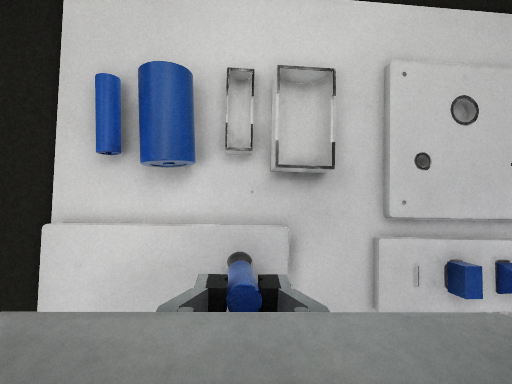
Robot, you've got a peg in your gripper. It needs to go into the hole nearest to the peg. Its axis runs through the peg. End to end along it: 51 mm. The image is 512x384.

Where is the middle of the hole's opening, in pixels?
(239,265)
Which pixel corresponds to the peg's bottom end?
(240,272)
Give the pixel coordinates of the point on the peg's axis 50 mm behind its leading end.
(244,301)
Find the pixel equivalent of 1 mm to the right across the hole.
1.6
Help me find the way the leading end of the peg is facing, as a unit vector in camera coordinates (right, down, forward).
[-0.09, 0.03, 1.00]
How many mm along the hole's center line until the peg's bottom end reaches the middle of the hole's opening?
Hard to tell from nearly end-on: about 0 to 7 mm. A side view would help.
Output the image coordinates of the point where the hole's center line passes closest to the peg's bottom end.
(239,266)
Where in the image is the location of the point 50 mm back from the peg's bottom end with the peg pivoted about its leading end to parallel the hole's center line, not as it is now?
(244,299)
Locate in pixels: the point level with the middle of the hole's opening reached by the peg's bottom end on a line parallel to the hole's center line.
(240,271)
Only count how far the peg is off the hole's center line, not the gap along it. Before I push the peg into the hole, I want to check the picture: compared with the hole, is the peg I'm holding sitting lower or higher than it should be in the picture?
lower
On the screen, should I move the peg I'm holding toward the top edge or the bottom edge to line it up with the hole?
top
